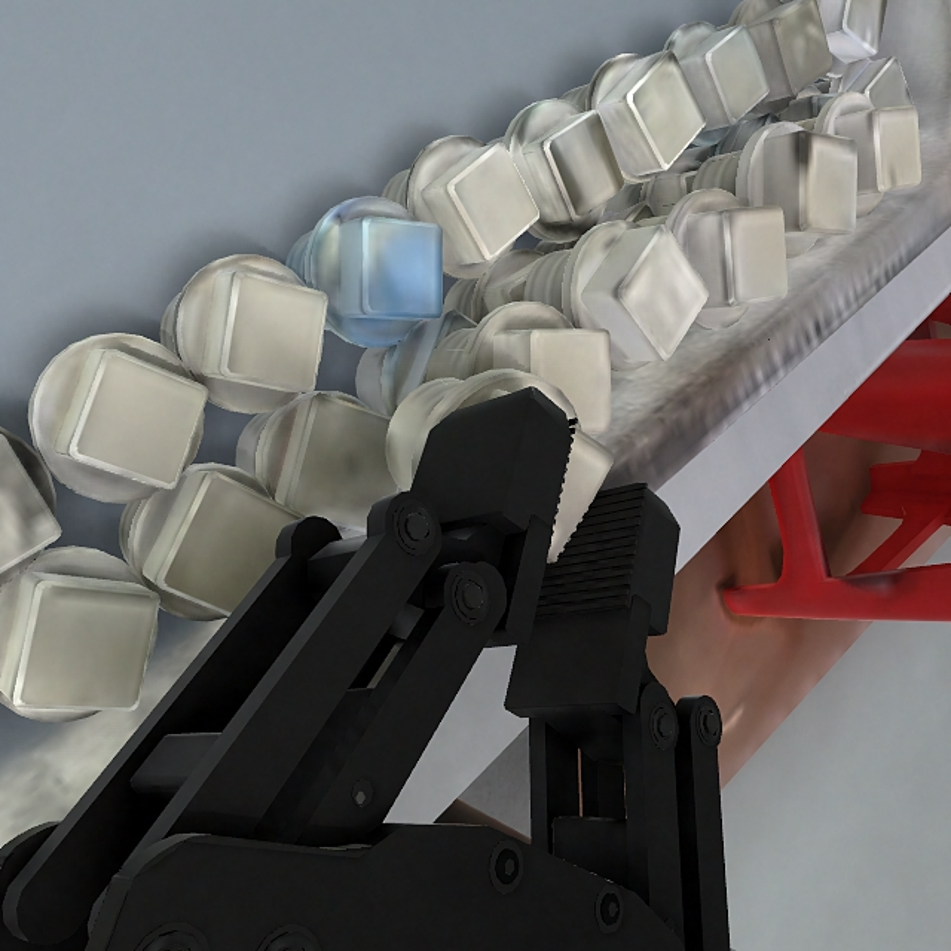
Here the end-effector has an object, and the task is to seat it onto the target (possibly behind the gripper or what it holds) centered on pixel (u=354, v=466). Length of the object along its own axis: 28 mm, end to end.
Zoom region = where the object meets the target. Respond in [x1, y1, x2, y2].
[230, 270, 600, 640]
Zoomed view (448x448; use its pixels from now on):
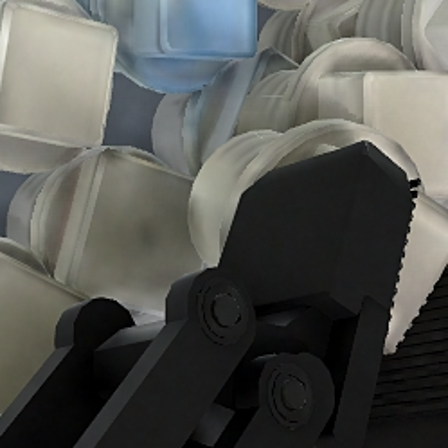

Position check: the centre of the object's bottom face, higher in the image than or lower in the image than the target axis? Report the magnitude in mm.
5.8 mm higher

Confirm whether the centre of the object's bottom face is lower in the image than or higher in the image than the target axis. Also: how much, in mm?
5.8 mm higher

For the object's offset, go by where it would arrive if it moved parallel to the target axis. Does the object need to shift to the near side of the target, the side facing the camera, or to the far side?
near

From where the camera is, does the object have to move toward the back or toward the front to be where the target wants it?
front

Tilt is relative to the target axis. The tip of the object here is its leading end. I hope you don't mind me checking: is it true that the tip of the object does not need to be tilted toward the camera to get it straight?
No

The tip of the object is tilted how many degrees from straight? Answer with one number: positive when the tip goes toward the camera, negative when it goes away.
-3°

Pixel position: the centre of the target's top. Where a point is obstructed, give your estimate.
(150, 237)

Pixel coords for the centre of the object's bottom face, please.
(252, 204)

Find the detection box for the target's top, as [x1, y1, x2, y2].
[66, 144, 227, 325]

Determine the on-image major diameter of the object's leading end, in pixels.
154

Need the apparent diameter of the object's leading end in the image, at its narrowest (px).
128

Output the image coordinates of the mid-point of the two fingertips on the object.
(409, 206)

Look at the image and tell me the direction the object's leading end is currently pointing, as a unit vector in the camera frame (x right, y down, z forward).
[-0.53, -0.25, 0.81]

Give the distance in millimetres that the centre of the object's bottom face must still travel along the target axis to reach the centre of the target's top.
22.0 mm

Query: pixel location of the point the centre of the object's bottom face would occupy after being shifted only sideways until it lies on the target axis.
(238, 248)

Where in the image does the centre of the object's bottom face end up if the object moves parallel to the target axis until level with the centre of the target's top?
(162, 198)
